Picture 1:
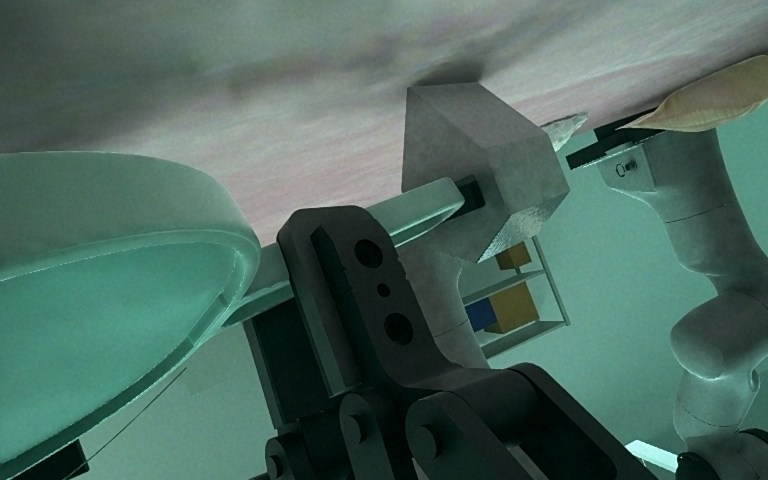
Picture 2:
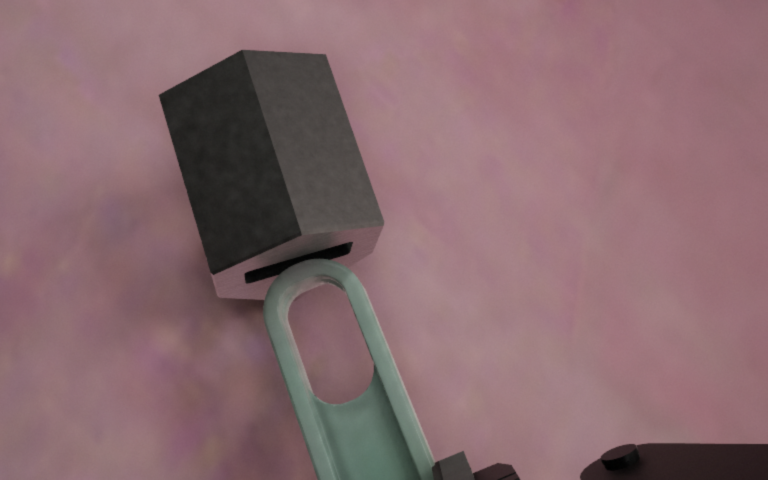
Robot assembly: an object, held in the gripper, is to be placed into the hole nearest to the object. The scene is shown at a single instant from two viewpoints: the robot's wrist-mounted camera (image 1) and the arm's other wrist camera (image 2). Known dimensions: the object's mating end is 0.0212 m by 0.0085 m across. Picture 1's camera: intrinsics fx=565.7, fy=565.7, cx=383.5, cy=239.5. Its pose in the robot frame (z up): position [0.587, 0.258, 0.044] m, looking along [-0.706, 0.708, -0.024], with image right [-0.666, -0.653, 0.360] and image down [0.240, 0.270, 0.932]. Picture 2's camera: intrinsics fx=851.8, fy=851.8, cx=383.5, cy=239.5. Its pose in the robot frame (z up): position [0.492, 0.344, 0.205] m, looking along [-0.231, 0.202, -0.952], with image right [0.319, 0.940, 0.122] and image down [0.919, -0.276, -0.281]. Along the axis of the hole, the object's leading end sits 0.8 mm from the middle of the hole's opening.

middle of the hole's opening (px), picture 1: [451, 201]
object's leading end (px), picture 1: [448, 200]
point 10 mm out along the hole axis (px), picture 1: [431, 208]
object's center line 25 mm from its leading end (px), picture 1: [393, 224]
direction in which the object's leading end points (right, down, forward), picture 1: [0.67, -0.31, 0.68]
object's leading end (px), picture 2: [301, 267]
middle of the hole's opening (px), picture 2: [298, 262]
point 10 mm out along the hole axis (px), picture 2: [313, 309]
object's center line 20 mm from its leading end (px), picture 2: [335, 357]
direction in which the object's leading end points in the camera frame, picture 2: [-0.36, -0.89, 0.28]
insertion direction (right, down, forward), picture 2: [-0.32, -0.92, 0.23]
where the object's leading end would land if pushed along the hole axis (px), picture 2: [299, 263]
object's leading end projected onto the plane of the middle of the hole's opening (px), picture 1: [449, 199]
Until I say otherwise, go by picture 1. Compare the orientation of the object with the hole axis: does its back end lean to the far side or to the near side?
far side
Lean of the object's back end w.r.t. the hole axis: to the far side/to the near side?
far side
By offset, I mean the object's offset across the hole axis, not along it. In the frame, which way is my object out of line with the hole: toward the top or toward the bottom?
top
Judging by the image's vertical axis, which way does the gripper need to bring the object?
Down
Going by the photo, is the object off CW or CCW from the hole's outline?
It's off 13.4° CCW.
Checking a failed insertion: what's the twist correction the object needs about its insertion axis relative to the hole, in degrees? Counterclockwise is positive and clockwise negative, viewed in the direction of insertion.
-13.4°
